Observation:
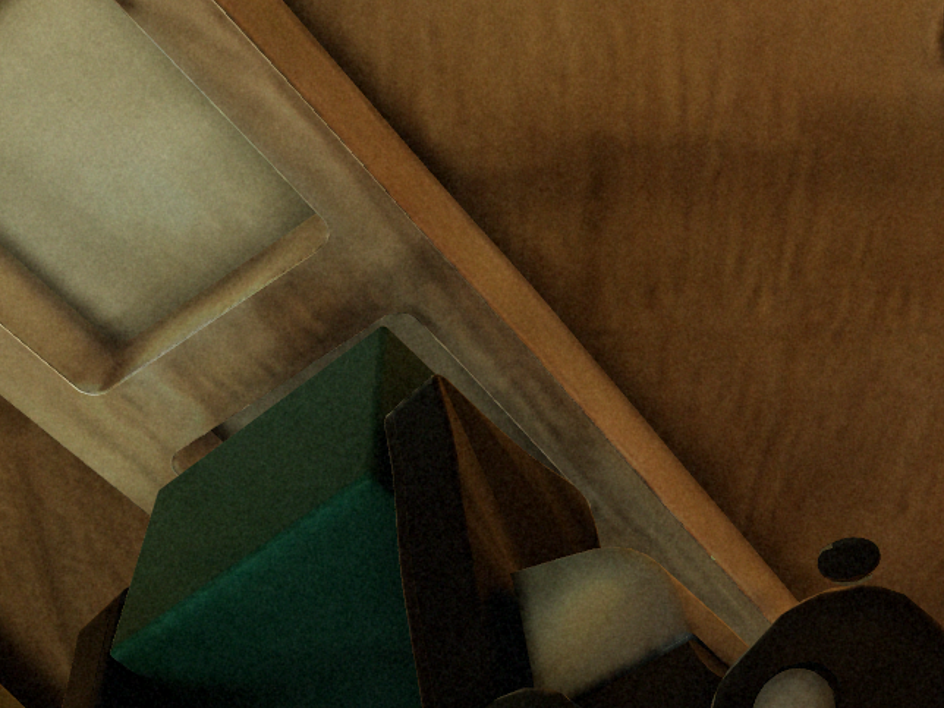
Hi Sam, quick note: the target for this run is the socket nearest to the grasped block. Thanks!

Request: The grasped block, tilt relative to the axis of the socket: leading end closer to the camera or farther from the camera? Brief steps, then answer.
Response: Leading end at (379, 509)
20 mm back along its center line: (367, 645)
If it were straight, that would be at (368, 651)
The difference has a component of 5.9 px closer to the camera
At about 7.33 px/mm, that's 5.9 / 7.33 = 0.8 mm
Its rear end leans asin(0.8 / 20) = 2° that way, so its leading end points farther from the camera
Final answer: Farther
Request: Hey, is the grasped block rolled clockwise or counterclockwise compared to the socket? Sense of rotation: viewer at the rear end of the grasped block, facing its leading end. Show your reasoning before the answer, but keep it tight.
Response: Across its leading end, its midline runs from (265, 408) to (482, 599)
Matched to the socket, that would run from (271, 403) to (475, 603)
So it's rolled about 3° counterclockwise
Final answer: Counterclockwise
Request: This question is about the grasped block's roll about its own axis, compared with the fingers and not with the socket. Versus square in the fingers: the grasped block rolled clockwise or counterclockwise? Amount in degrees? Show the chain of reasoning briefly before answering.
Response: Across its leading end, its midline runs from (265, 408) to (482, 599)
Square in the fingers, that would run from (268, 406) to (479, 601)
So it's rolled about 1° counterclockwise
Final answer: Counterclockwise, 1 degree
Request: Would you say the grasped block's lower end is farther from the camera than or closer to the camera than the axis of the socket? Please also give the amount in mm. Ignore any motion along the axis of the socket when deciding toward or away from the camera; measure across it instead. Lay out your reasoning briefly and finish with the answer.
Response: Leading end at (379, 509), socket at (384, 487)
Gap along the axis ≈ 20.6 mm
Pushed straight in, it lands at (389, 393)
Its miss has a component of 94.0 px closer to the camera
Scale that way ≈ 6.41 px/mm
Offset = 94.0 / 6.41 = 14.7 mm
Final answer: Closer, 14.7 mm
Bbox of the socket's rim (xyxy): [162, 302, 598, 637]
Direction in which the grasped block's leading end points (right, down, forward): [-0.01, -0.57, 0.82]
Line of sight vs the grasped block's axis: 39 degrees
